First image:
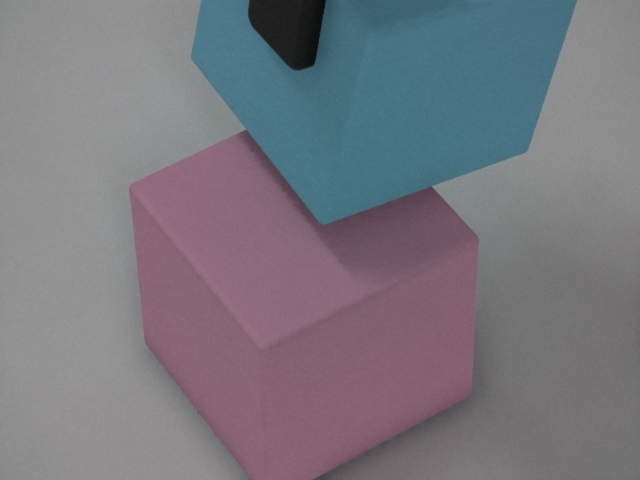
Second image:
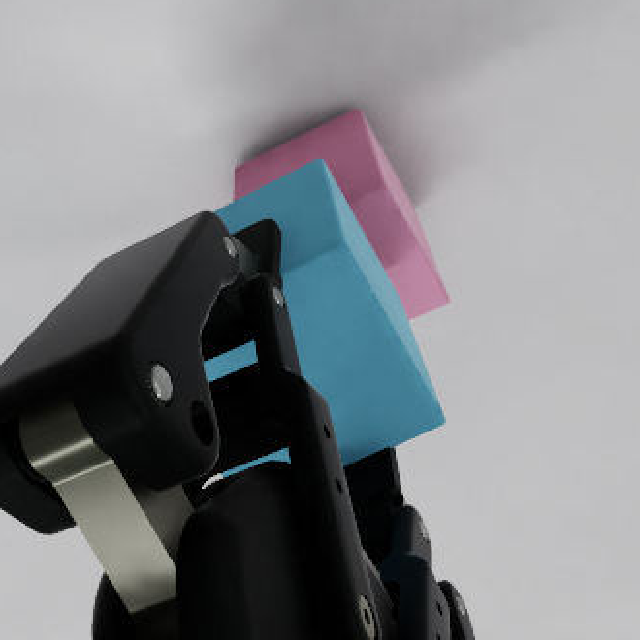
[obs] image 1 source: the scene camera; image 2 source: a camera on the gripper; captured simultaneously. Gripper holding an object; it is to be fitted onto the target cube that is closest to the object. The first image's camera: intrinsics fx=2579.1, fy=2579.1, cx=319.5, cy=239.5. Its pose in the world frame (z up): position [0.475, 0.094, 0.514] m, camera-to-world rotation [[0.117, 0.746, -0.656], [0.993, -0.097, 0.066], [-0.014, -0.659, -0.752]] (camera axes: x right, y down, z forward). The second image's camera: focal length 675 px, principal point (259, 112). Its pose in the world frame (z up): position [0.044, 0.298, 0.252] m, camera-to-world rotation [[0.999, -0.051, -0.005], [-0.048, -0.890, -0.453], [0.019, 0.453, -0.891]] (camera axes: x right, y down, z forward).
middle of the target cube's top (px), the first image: (302, 209)
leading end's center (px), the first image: (358, 106)
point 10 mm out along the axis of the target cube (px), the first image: (301, 181)
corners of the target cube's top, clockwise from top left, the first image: (125, 183), (339, 81), (482, 236), (260, 349)
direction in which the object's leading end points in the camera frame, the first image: [-0.17, 0.67, 0.72]
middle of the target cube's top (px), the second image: (343, 281)
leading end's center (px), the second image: (283, 267)
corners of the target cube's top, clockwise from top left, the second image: (229, 256), (386, 185), (452, 304), (307, 363)
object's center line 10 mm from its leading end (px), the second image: (284, 283)
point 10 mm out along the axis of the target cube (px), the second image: (347, 300)
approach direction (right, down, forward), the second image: [-0.02, -0.45, 0.89]
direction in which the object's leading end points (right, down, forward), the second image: [-0.01, -0.28, 0.96]
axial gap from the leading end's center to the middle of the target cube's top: 10.3 mm
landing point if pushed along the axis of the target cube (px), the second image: (281, 248)
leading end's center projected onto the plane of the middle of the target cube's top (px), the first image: (358, 135)
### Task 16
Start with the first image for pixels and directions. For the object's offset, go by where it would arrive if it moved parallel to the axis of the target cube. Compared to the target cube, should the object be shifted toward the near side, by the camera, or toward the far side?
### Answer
Toward the near side, 23.8 mm.
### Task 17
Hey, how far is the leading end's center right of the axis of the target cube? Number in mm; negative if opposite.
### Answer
13.7
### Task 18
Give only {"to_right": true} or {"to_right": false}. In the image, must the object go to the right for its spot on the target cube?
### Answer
{"to_right": false}
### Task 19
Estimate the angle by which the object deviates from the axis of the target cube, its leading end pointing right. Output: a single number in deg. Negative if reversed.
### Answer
-10.6
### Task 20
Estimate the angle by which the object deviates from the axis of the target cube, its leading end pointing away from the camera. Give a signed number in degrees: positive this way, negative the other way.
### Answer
-1.4
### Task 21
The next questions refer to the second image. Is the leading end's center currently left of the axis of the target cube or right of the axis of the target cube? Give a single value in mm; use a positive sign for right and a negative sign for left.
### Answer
-20.5
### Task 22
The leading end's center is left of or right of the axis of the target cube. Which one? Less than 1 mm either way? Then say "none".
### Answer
left
